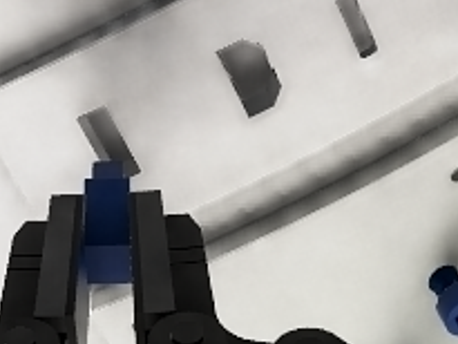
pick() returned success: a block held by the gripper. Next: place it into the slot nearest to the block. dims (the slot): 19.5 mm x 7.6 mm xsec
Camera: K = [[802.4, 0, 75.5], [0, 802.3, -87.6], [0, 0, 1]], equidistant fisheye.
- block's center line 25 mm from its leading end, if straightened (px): [107, 253]

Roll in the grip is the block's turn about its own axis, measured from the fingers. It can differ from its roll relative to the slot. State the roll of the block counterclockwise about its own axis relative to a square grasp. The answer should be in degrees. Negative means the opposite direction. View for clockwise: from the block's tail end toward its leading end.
-1
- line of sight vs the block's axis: 32°

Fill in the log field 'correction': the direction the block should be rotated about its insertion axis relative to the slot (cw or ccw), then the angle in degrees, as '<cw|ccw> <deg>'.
ccw 25

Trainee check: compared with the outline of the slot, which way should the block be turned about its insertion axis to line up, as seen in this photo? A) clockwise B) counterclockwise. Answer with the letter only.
B
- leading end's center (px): [109, 196]
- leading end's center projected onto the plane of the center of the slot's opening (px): [110, 168]
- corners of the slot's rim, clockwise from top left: [75, 118], [104, 104], [141, 172], [113, 184]

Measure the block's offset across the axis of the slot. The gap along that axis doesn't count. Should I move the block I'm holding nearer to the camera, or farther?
I should move it nearer.

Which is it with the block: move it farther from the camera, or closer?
Move it closer to the camera, 6.0 mm.
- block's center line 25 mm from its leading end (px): [108, 262]
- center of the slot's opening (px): [109, 145]
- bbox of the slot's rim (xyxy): [75, 104, 141, 184]
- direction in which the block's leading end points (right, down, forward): [0.04, -0.20, 0.98]
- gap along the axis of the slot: 14.6 mm
